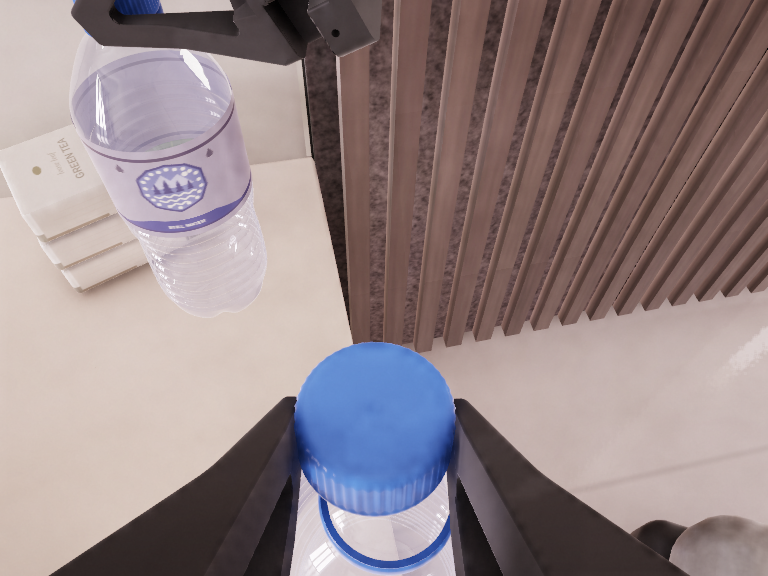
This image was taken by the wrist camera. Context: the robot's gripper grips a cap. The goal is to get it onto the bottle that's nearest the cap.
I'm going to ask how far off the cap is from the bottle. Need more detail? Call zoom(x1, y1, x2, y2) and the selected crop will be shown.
zoom(260, 206, 630, 576)
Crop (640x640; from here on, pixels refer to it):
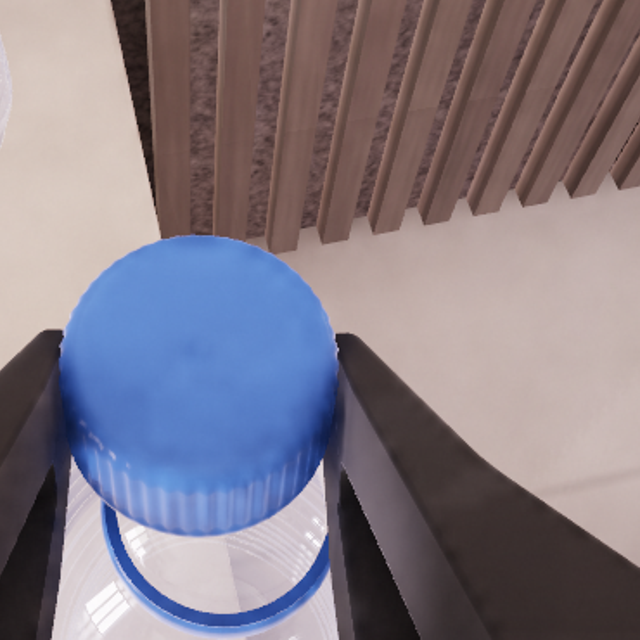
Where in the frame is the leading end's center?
[198, 401]
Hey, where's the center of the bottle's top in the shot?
[225, 472]
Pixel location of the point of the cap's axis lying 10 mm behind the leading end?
[199, 361]
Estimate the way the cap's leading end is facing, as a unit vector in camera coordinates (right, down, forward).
[-0.02, 0.61, 0.79]
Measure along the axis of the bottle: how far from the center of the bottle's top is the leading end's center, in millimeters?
6 mm
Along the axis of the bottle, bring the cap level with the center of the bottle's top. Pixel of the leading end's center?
[198, 420]
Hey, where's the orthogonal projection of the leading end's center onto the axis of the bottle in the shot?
[227, 455]
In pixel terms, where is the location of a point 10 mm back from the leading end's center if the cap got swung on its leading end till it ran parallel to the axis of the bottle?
[199, 367]
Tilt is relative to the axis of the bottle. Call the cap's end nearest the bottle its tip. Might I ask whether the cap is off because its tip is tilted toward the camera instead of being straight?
Yes
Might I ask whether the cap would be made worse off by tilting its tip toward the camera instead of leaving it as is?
Yes
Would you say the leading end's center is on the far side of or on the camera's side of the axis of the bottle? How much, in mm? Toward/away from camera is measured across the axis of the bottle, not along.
Far side, 6 mm
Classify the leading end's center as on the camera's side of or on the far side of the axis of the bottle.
Far side
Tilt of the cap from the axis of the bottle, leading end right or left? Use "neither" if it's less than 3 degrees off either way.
neither
